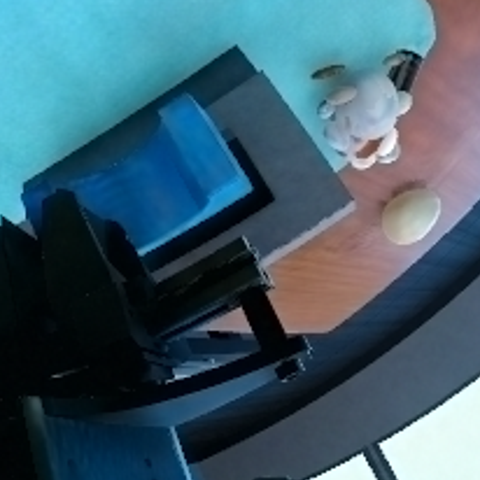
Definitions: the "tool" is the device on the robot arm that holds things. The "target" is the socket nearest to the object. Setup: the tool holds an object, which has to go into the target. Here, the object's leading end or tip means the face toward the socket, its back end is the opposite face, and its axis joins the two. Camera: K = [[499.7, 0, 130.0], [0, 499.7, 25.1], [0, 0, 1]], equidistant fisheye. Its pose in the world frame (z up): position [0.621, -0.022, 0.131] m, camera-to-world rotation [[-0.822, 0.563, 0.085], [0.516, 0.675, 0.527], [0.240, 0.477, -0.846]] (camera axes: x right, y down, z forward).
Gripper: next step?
Tilt the object's back end 3.0° up in the image and 7.3° away from the camera, pivoting on its leading end. Shift the object 5 mm toward the camera. Then guide it straight in.
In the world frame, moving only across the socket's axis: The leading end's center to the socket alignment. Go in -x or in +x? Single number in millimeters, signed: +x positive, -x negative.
-3
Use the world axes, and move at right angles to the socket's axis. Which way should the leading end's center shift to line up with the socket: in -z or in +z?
+z
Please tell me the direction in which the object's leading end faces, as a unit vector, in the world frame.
[0.02, 0.90, -0.43]
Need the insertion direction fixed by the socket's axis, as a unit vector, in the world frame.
[0.00, 0.95, -0.30]
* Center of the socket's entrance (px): (174, 210)
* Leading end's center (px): (154, 199)
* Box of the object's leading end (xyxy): [63, 116, 254, 278]
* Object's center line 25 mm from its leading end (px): (127, 190)
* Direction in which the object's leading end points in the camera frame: [0.34, 0.42, 0.84]
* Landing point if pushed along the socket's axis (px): (162, 204)
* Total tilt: 7.9°
